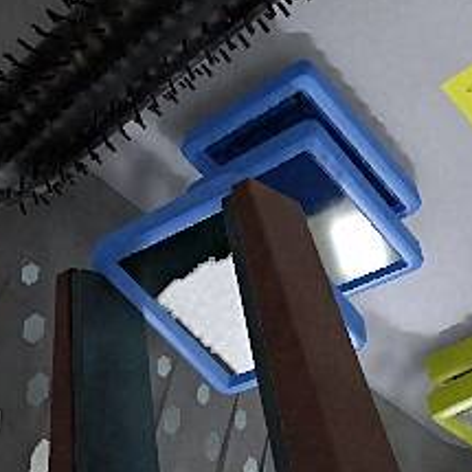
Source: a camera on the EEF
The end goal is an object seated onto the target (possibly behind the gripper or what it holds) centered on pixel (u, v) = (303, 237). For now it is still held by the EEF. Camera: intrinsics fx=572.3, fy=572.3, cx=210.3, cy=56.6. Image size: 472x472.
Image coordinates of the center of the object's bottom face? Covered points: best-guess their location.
[231, 280]

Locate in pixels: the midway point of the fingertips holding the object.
[176, 245]

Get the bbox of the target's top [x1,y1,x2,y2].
[178, 131, 427, 322]

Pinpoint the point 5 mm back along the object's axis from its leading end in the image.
[228, 297]

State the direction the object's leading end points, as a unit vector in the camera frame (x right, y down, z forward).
[0.14, -0.45, 0.88]

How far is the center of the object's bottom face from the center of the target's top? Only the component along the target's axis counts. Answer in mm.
17 mm

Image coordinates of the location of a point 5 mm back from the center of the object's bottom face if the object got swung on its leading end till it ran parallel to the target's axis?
[229, 298]

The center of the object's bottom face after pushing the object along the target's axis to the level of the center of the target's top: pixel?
[235, 227]

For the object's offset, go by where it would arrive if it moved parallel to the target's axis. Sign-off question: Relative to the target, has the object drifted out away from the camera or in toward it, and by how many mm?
In toward the camera, 2 mm

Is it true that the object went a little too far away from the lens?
No

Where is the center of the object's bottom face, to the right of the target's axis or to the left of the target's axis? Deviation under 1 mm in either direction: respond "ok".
Left

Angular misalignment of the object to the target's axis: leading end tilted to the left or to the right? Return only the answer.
Right

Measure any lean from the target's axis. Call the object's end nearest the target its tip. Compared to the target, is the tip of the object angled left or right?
Right.

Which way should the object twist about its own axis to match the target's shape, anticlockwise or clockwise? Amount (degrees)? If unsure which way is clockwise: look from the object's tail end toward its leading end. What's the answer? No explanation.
0.3° anticlockwise
